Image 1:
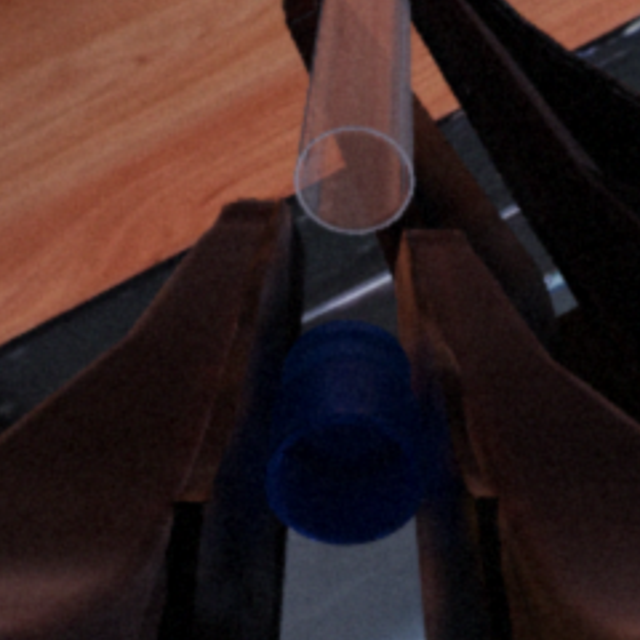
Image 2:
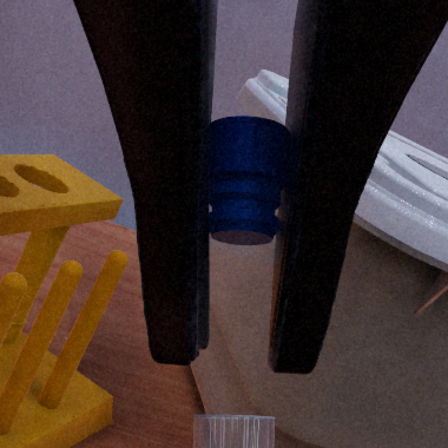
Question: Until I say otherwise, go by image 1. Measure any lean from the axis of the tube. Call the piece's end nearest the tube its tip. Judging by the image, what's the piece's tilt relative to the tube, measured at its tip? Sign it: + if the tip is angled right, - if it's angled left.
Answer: -2°
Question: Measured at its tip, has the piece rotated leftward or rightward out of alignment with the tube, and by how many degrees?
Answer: Leftward, 2°
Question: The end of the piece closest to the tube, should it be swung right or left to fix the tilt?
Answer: It should be swung right.
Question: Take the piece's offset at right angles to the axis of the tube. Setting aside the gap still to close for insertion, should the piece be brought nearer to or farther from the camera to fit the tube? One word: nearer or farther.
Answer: nearer
